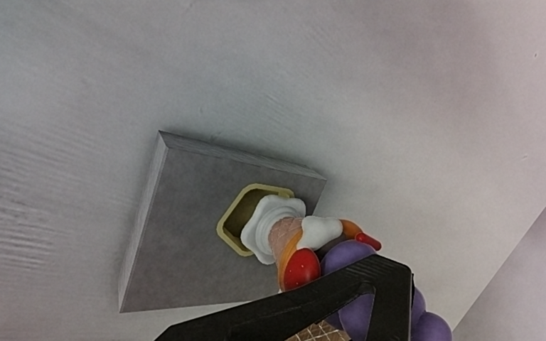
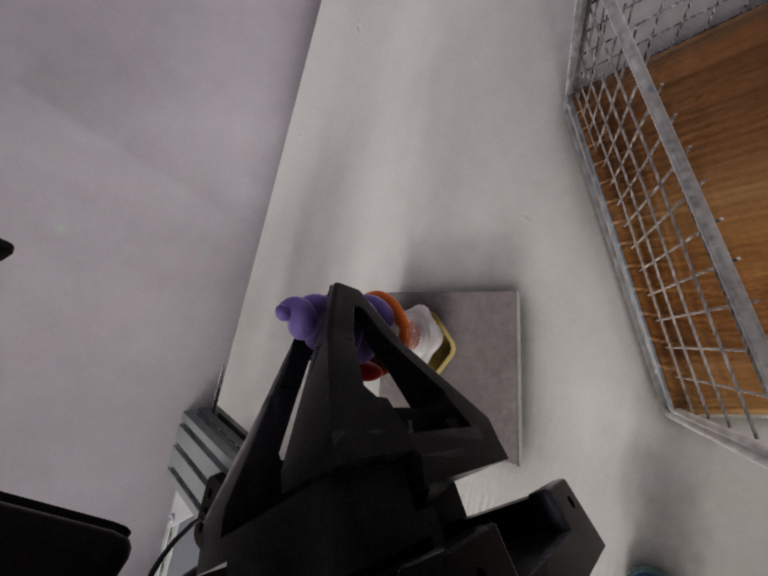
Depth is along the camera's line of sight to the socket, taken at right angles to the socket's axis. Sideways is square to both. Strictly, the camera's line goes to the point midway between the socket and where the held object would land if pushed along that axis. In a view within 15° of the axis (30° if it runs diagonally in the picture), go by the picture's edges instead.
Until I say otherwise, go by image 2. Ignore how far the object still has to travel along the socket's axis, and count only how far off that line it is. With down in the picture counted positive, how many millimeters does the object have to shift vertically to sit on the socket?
6.7 mm
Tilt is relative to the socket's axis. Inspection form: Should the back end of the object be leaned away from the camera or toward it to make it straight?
The back end should be leaned 10° toward the camera.
